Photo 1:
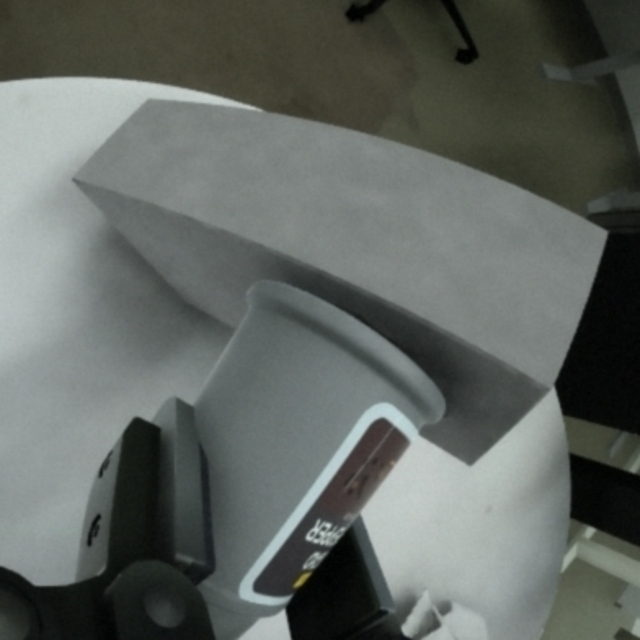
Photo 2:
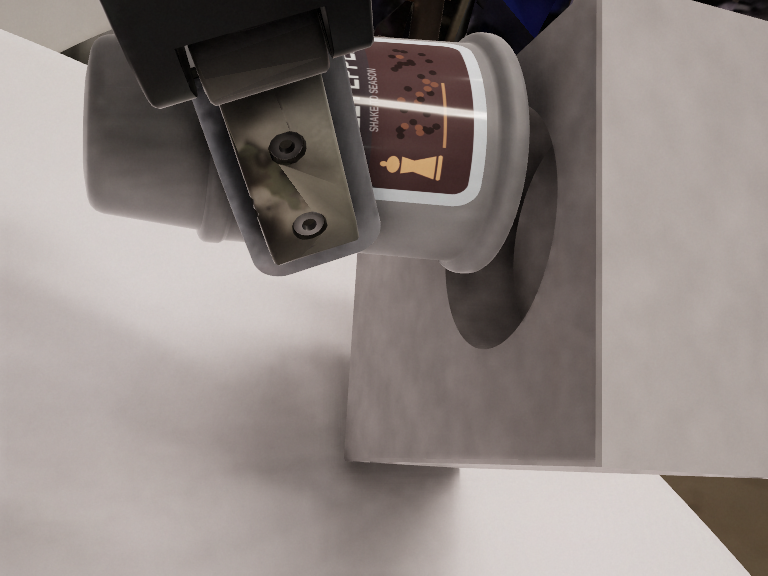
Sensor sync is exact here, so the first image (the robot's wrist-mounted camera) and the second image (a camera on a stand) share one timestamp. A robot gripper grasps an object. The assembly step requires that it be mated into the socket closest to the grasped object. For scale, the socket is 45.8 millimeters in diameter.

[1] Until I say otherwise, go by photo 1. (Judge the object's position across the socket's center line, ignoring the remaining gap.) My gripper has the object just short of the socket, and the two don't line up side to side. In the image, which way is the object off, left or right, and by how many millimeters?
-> Left, 5.0 mm
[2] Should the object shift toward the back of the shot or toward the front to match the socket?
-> Toward the back
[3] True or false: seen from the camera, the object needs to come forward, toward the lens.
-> False
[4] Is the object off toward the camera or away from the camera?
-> toward the camera
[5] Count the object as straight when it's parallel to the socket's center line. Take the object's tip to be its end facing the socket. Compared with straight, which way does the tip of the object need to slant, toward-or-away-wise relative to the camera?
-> Away from the camera
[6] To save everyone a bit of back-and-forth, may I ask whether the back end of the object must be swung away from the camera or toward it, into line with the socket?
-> Toward
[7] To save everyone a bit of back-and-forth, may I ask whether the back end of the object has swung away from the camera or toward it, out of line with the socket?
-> Away
